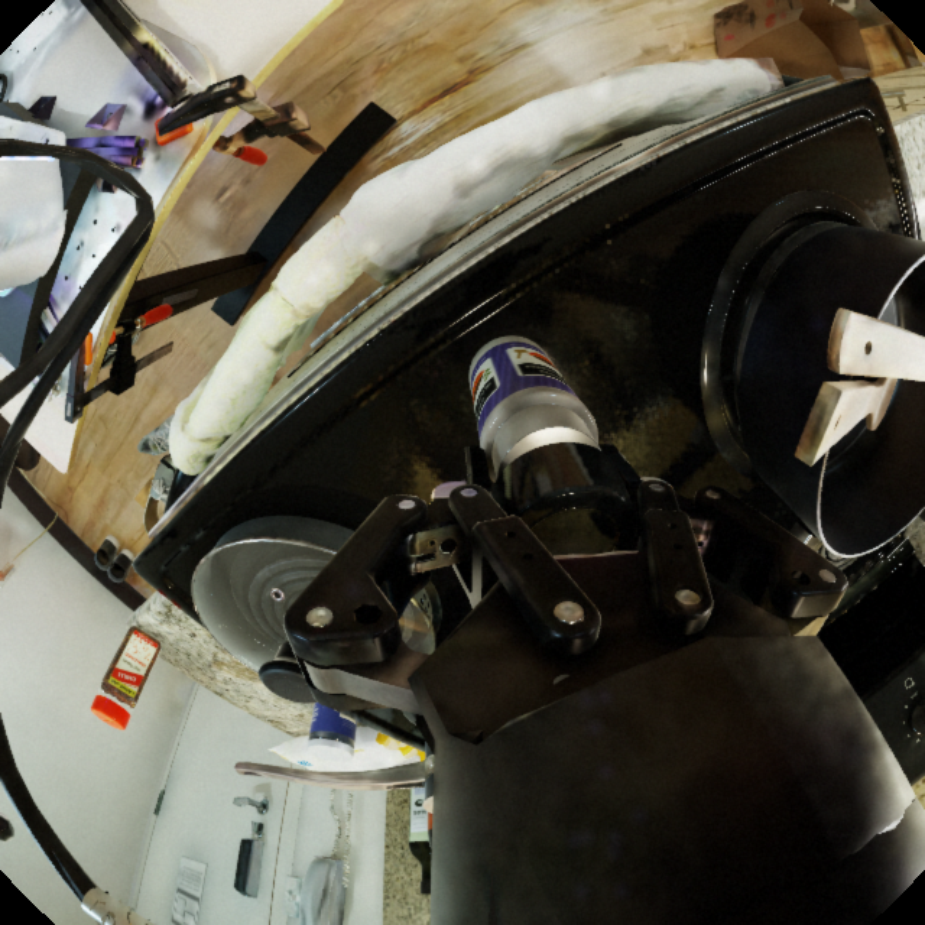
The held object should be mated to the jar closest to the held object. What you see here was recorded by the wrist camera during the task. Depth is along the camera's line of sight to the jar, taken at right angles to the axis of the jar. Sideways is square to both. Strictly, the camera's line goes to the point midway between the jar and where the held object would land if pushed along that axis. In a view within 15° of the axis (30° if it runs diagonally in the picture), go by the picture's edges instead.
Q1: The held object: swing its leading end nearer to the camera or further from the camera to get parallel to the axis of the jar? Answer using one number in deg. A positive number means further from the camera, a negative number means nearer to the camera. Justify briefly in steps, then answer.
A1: Leading end at [556, 495]
20 mm back along its center line: [568, 539]
If it were straight, that would be at [570, 533]
The difference has a component of 5.6 px further from the camera
At about 2.35 px/mm, that's 5.6 / 2.35 = 2.4 mm
Its back end leans asin(2.4 / 20) = 7° that way, so its leading end points nearer to the camera
Answer: +7

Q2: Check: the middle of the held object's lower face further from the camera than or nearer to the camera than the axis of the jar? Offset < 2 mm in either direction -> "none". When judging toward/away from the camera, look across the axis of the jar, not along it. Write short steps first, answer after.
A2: Leading end at [556, 495], jar at [552, 476]
Gap along the axis ≈ 7.5 mm
Pushed straight on, it lands at [551, 483]
Its miss has a component of 6.3 px further from the camera
Scale that way ≈ 2.3 px/mm
Offset = 6.3 / 2.3 = 2.7 mm
Answer: further

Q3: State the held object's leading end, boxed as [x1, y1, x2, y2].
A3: [490, 441, 619, 539]

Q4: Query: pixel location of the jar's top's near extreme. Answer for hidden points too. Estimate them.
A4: [534, 430]

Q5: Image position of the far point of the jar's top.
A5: [567, 515]

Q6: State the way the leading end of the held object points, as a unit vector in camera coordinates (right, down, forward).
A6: [-0.03, -0.62, 0.78]

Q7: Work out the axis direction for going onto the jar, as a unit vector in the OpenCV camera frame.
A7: [-0.04, -0.51, 0.86]
